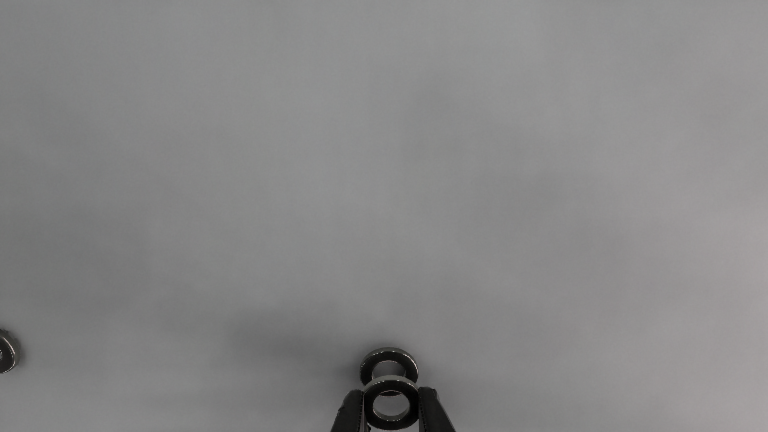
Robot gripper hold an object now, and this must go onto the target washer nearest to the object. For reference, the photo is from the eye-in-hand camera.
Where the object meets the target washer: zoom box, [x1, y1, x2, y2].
[310, 312, 430, 432]
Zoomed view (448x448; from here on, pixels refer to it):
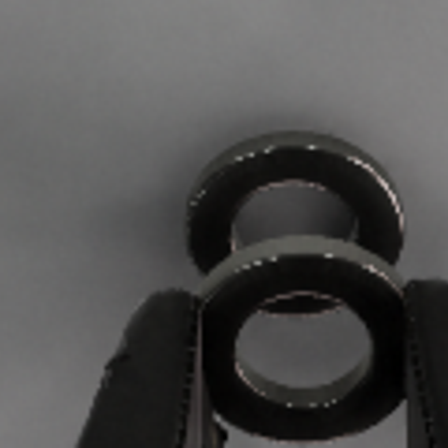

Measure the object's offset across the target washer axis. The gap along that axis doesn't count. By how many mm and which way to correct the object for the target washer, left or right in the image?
1 mm left

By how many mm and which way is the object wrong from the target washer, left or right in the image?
1 mm right

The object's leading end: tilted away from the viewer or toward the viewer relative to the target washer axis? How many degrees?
3° away

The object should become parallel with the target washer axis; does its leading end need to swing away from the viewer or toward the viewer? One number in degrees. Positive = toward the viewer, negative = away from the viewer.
3

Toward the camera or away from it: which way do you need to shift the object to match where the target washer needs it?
Toward

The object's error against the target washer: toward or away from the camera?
Away

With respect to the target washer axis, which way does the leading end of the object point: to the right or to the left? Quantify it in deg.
1° left
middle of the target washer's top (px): (294, 236)
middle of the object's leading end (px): (303, 333)
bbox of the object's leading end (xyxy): [184, 234, 421, 426]
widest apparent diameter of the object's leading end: 238 px
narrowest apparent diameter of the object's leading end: 192 px
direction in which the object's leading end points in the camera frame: [0.00, -0.26, 0.97]
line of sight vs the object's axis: 46°
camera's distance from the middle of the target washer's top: 11.4 cm
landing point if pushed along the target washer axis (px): (301, 255)
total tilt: 3°
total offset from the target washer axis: 2 mm
